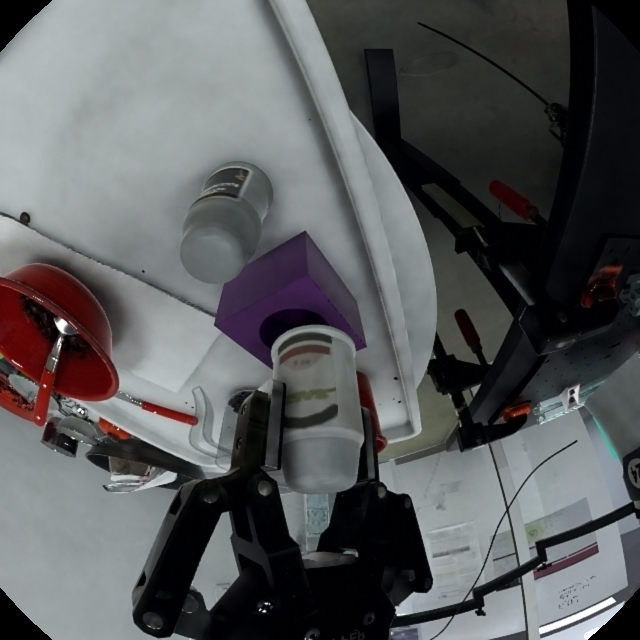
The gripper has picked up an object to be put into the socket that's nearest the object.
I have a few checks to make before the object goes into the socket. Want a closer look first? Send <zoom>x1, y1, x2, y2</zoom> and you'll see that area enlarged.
<zoom>130, 180, 500, 550</zoom>
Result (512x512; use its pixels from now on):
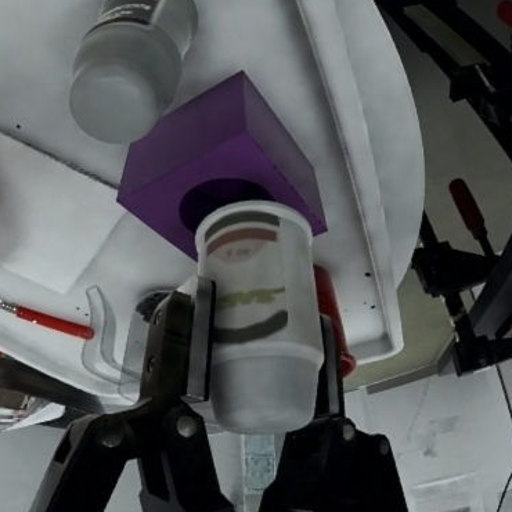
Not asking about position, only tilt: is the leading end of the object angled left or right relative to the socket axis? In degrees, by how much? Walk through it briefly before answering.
Leading end at [253, 238]
50 mm back along its center line: [261, 364]
If it were straight, that would be at [263, 365]
The difference has a component of 1.8 px left
At about 3.21 px/mm, that's 1.8 / 3.21 = 0.6 mm
Its back end leans asin(0.6 / 50) = 1° that way, so its leading end points right
Answer: Right, 1°
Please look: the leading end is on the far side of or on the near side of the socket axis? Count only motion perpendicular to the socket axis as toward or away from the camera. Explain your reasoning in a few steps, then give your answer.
Leading end at [253, 238], socket at [227, 212]
Gap along the axis ≈ 27.9 mm
Pushed straight in, it lands at [250, 185]
Its miss has a component of 26.8 px to the near side
Scale that way ≈ 1.52 px/mm
Offset = 26.8 / 1.52 = 17.6 mm
Answer: Near side
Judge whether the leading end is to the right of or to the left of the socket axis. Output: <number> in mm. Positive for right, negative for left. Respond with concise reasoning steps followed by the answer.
Leading end at [253, 238], socket at [227, 212]
Gap along the axis ≈ 27.9 mm
Pushed straight in, it lands at [250, 185]
Its miss has a component of 23.4 px right
Scale that way ≈ 2.27 px/mm
Offset = 23.4 / 2.27 = 10.3 mm
Answer: 10.3
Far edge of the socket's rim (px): [230, 241]
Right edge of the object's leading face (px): [311, 235]
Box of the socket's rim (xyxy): [178, 178, 277, 241]
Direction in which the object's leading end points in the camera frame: [-0.06, -0.72, 0.69]
